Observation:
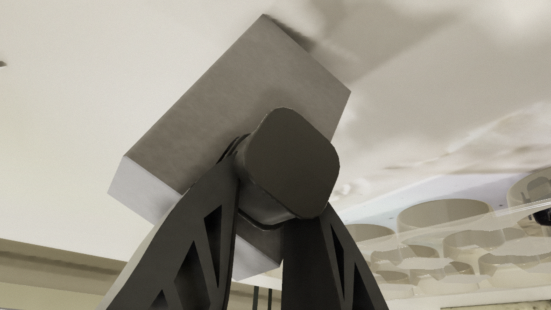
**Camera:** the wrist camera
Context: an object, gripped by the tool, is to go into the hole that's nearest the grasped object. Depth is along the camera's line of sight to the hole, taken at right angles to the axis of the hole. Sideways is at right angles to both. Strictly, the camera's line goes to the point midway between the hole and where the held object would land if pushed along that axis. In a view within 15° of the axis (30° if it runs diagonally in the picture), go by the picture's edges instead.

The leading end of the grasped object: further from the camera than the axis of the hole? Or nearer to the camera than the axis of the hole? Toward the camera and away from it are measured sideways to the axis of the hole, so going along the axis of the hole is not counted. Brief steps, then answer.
Leading end at (258, 181), hole at (256, 177)
Gap along the axis ≈ 14.2 mm
Pushed straight in, it lands at (238, 196)
Its miss has a component of 25.5 px nearer to the camera
Scale that way ≈ 2.32 px/mm
Offset = 25.5 / 2.32 = 11.0 mm
=> nearer

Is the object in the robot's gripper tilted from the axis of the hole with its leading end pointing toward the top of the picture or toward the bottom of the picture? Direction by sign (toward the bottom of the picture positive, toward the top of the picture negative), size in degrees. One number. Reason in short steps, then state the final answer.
Leading end at (258, 181)
20 mm back along its center line: (295, 161)
If it were straight, that would be at (294, 154)
The difference has a component of 5.7 px toward the bottom of the picture
At about 3.73 px/mm, that's 5.7 / 3.73 = 1.5 mm
Its rear end leans asin(1.5 / 20) = 4° that way, so its leading end points toward the top of the picture
=> -4

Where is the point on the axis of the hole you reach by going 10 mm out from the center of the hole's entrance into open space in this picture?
(270, 167)

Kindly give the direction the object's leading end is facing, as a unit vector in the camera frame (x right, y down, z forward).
[-0.53, 0.33, 0.78]

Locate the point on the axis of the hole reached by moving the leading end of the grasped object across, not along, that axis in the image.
(276, 162)
